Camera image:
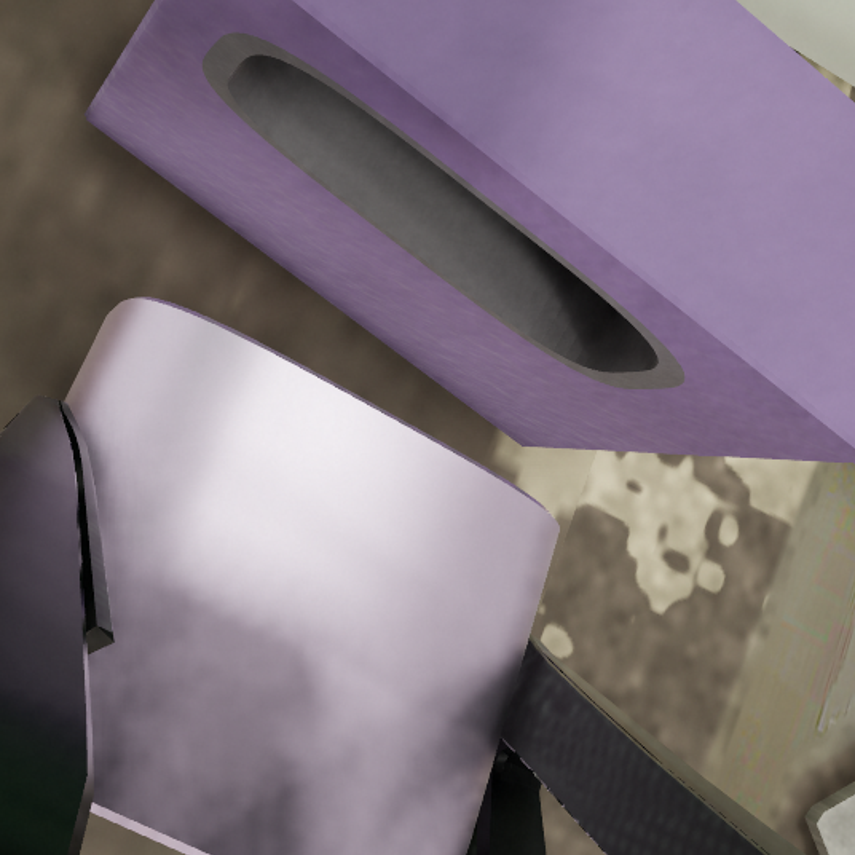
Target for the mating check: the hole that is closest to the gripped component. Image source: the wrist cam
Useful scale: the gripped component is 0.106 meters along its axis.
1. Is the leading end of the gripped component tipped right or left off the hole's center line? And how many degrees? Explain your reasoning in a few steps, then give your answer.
Leading end at [338, 414]
30 mm back along its center line: [233, 687]
If it were straight, that would be at [182, 661]
The difference has a component of 55.6 px right
At about 10.24 px/mm, that's 55.6 / 10.24 = 5.4 mm
Its back end leans asin(5.4 / 30) = 10° that way, so its leading end points left
Answer: 10° left

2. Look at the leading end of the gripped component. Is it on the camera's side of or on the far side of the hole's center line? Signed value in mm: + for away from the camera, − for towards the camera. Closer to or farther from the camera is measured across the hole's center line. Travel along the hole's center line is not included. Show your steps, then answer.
Leading end at [338, 414], hole at [440, 224]
Gap along the axis ≈ 23.8 mm
Pushed straight in, it lands at [450, 238]
Its miss has a component of 6.1 px away from the camera
Scale that way ≈ 3.25 px/mm
Offset = 6.1 / 3.25 = 1.9 mm
Answer: 1.9

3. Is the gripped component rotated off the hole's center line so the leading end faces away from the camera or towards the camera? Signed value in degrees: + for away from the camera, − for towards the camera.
9

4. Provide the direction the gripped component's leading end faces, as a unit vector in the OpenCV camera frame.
[0.37, -0.83, 0.42]

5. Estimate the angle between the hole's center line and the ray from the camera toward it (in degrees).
69
